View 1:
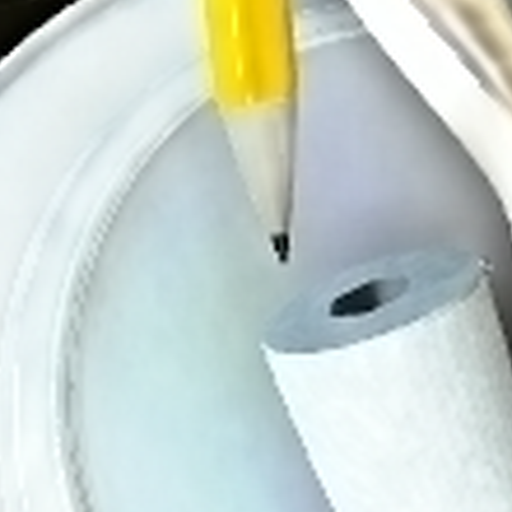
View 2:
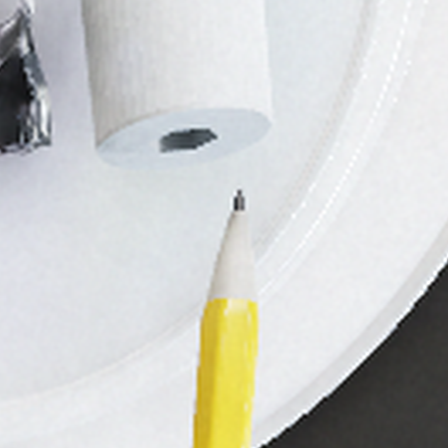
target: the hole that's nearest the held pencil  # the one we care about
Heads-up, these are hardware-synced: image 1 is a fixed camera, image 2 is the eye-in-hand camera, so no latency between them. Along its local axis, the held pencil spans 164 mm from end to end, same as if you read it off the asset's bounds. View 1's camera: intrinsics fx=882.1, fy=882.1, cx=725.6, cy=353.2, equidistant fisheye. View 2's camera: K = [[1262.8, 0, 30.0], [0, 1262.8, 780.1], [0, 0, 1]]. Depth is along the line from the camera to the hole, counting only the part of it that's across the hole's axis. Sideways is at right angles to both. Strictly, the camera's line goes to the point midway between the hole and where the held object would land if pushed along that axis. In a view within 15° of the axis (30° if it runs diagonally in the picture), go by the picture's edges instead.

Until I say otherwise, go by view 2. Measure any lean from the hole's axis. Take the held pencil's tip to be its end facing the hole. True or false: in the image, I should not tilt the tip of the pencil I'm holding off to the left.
False

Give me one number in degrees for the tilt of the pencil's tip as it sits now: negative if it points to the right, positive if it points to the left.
-10°

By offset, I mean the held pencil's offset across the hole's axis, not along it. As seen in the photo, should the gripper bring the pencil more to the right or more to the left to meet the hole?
It should bring it more to the left.

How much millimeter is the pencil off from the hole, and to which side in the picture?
6 mm to the right

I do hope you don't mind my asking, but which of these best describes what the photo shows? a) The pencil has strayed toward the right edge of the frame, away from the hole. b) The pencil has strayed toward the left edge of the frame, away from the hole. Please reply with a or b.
a

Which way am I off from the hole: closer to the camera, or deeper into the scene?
Deeper into the scene.
